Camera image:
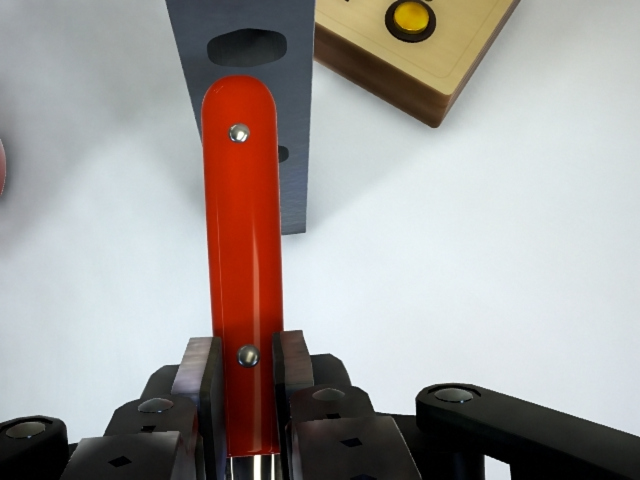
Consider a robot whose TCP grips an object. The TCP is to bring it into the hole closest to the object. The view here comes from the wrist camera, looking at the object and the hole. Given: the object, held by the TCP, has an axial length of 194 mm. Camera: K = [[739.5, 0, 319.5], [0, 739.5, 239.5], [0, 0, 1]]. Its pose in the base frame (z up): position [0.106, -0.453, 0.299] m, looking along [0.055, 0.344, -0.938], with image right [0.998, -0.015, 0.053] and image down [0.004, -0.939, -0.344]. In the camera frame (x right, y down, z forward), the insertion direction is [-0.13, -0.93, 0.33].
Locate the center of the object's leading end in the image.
(237, 77)
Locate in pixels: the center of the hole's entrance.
(247, 48)
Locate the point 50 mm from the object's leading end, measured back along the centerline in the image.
(246, 280)
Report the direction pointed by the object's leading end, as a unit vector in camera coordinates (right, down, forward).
[-0.07, -0.96, 0.28]
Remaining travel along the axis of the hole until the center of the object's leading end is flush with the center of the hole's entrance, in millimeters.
12.0 mm
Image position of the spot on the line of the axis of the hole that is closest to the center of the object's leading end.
(252, 89)
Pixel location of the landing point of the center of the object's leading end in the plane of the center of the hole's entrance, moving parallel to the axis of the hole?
(232, 35)
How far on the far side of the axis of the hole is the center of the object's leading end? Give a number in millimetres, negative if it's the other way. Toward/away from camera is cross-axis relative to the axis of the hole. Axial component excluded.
-6.0
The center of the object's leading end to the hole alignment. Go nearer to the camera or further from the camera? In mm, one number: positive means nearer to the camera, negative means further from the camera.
-6.0
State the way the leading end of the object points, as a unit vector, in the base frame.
[-0.06, 1.00, 0.06]
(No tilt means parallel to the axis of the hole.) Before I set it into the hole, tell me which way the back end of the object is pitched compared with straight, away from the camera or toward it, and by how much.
Away from the camera by 4°
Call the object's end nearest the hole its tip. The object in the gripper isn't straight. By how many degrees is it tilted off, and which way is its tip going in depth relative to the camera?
4°, tip toward the camera
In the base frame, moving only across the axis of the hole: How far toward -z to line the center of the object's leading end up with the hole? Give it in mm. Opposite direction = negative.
+6.0
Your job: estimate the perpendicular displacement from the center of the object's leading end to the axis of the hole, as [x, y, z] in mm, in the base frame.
[3.3, 0.4, -6.0]
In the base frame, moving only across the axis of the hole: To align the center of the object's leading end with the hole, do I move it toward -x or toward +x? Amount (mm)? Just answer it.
+x, 3.3 mm
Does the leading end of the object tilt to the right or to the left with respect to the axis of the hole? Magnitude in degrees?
right, 4°
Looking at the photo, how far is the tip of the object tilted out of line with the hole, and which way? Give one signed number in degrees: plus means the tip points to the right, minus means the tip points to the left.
4°
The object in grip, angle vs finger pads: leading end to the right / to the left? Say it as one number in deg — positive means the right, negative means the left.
+1
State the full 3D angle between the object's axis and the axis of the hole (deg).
5°
